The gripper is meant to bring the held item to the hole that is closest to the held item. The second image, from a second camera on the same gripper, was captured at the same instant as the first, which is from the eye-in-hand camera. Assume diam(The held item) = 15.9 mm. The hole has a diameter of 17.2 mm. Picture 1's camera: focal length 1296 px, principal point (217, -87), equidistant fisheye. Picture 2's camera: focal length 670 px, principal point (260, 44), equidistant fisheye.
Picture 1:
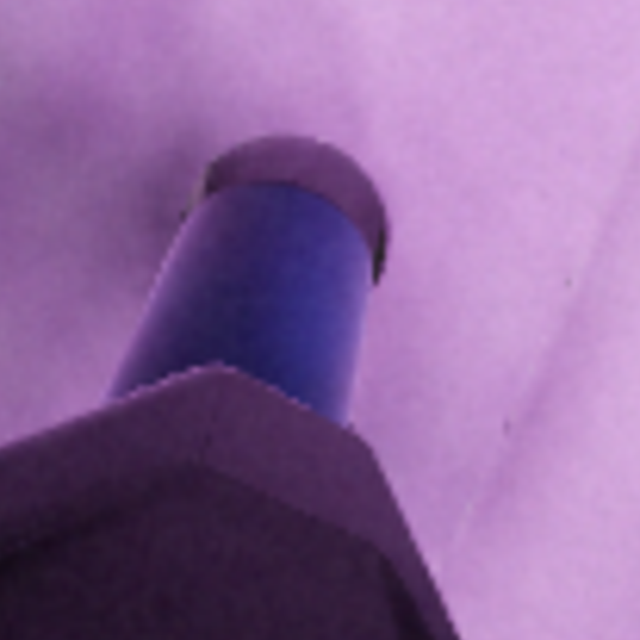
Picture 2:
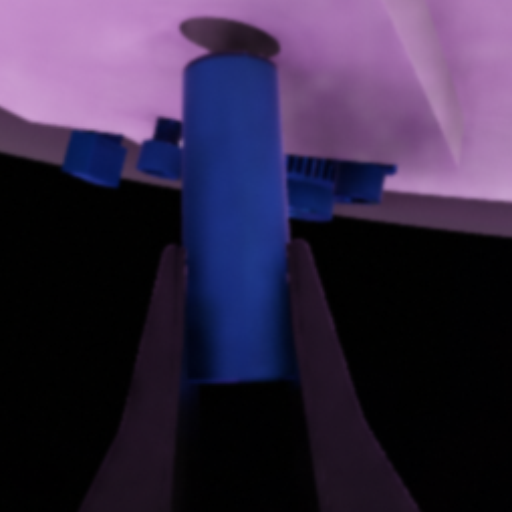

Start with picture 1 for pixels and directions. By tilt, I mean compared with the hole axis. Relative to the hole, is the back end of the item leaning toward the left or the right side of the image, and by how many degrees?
Toward the left side, 4.0 degrees

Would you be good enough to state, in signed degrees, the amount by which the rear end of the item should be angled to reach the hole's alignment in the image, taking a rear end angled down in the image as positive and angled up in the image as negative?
-15.4°

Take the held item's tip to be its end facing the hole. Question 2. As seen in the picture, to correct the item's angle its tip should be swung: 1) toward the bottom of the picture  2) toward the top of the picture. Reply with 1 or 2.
1

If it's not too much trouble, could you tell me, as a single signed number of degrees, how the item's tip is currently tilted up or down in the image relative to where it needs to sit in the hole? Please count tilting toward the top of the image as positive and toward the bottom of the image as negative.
+15.4°

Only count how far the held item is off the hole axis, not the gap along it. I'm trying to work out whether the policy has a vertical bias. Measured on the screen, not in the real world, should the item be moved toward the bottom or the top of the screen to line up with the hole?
Top

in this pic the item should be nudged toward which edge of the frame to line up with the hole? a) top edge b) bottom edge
a

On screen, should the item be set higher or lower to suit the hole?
higher
